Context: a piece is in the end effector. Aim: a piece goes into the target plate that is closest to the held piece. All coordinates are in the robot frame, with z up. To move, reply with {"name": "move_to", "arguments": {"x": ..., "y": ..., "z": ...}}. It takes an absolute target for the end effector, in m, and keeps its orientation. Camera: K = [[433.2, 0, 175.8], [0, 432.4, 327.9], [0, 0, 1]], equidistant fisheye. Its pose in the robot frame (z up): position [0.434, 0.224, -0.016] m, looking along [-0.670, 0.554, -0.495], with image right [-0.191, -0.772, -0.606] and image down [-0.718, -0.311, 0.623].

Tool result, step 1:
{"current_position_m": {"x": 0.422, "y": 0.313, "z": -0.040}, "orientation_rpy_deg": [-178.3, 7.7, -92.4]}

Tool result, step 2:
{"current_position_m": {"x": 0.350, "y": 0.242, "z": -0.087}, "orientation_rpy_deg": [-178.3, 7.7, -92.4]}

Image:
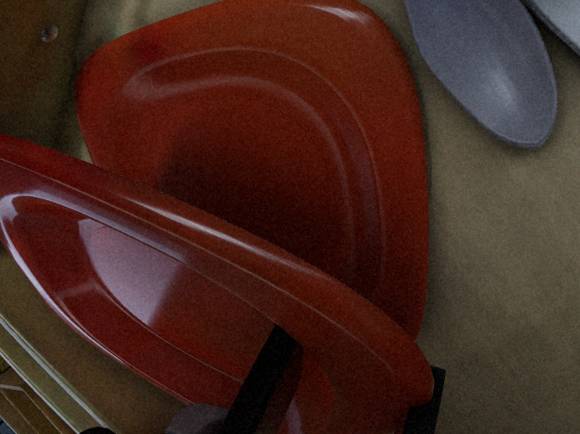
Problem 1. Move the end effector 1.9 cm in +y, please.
{"name": "move_to", "arguments": {"x": 0.350, "y": 0.261, "z": -0.087}}
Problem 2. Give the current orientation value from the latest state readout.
[-178.3, 7.7, -92.4]
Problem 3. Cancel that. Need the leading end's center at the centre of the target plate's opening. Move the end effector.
{"name": "move_to", "arguments": {"x": 0.364, "y": 0.252, "z": -0.134}}
